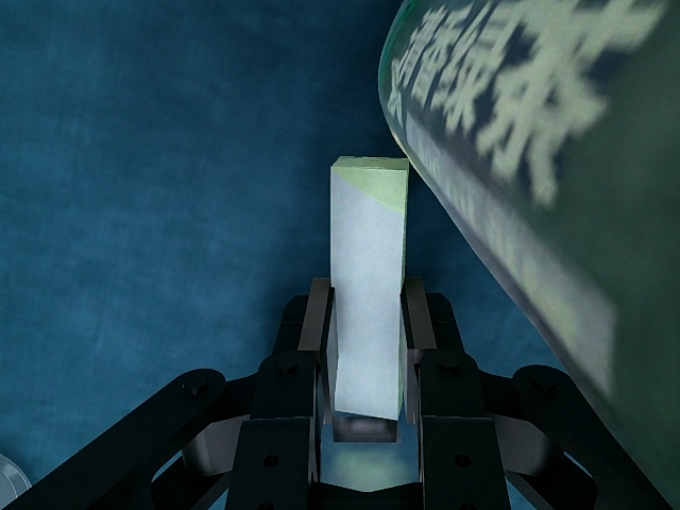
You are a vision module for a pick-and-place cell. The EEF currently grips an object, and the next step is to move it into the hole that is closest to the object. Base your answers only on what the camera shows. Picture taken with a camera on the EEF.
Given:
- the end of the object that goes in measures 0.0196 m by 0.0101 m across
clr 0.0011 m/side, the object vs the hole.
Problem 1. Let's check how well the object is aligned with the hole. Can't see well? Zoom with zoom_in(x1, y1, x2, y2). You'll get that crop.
zoom_in(220, 180, 550, 510)
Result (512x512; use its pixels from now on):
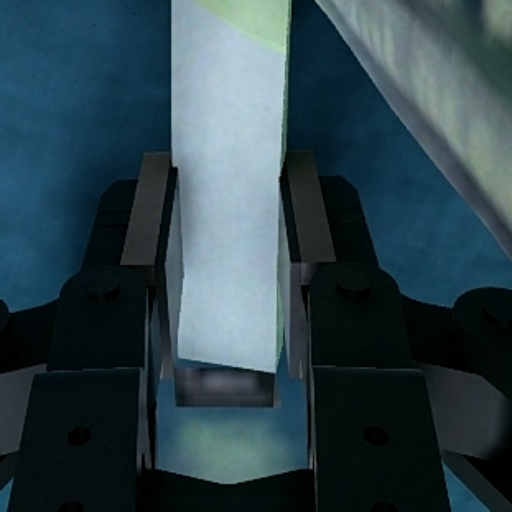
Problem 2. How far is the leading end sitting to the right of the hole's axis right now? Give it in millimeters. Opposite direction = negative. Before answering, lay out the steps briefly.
Leading end at (231, 351), hole at (226, 386)
Gap along the axis ≈ 12.7 mm
Pushed straight in, it lands at (230, 403)
Its miss has a component of 4.4 px to the right
Scale that way ≈ 4.87 px/mm
Offset = 4.4 / 4.87 = 0.9 mm
=> 0.9
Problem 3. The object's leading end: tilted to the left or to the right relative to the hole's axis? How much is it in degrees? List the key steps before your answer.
Leading end at (231, 351)
50 mm back along its center line: (233, 115)
If it were straight, that would be at (234, 115)
The difference has a component of 1.1 px to the left
At about 5.72 px/mm, that's 1.1 / 5.72 = 0.2 mm
Its back end leans asin(0.2 / 50) = 0° that way
=> 0°
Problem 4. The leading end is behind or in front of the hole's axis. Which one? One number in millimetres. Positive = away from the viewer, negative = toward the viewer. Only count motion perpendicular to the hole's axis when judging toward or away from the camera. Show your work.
Leading end at (231, 351), hole at (226, 386)
Gap along the axis ≈ 12.7 mm
Pushed straight in, it lands at (230, 403)
Its miss has a component of 16.7 px toward the viewer
Scale that way ≈ 3.3 px/mm
Offset = 16.7 / 3.3 = 5.1 mm
=> -5.1
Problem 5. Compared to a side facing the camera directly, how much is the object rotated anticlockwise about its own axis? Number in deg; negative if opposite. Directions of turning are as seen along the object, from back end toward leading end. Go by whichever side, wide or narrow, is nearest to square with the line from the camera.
-13
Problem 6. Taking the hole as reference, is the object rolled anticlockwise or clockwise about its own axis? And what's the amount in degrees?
Clockwise, 15°
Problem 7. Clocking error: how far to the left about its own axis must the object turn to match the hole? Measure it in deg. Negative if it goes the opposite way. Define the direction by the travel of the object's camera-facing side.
-15
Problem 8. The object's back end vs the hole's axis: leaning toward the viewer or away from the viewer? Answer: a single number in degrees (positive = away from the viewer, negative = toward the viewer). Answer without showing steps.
0
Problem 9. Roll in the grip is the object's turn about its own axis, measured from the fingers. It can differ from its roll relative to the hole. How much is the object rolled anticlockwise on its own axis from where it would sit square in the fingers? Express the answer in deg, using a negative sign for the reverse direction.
-13
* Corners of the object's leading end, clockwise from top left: (190, 330), (283, 345), (275, 375), (177, 359)
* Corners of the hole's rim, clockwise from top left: (174, 367), (276, 367), (281, 407), (173, 407)
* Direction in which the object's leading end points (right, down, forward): [0.01, 0.93, 0.36]
